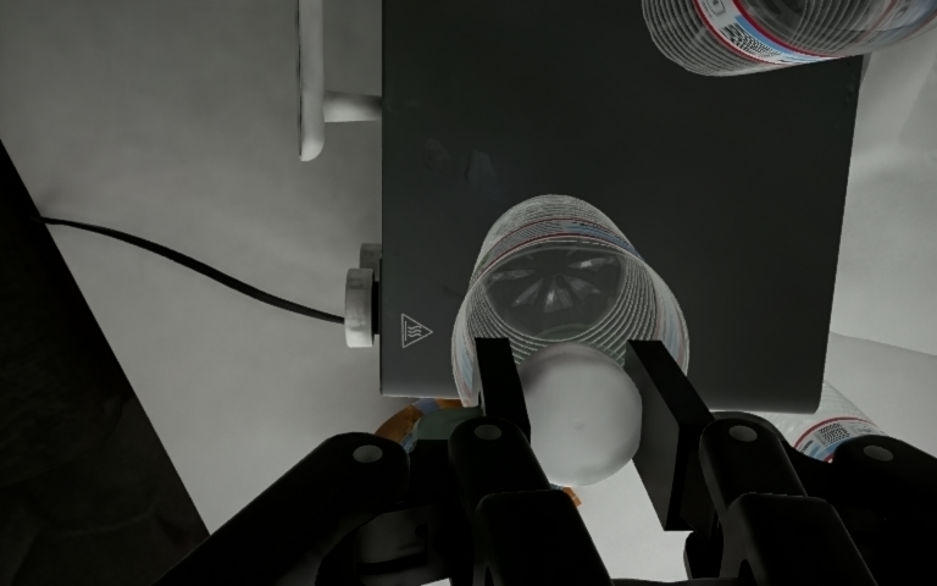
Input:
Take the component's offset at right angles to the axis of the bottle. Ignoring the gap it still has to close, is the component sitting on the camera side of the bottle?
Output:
Yes
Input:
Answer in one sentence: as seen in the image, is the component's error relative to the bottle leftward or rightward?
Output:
Its error is leftward.
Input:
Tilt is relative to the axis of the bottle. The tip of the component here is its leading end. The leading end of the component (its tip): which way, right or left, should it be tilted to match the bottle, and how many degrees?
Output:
Right, 8°
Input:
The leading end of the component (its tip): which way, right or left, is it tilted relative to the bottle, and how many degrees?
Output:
Left, 8°
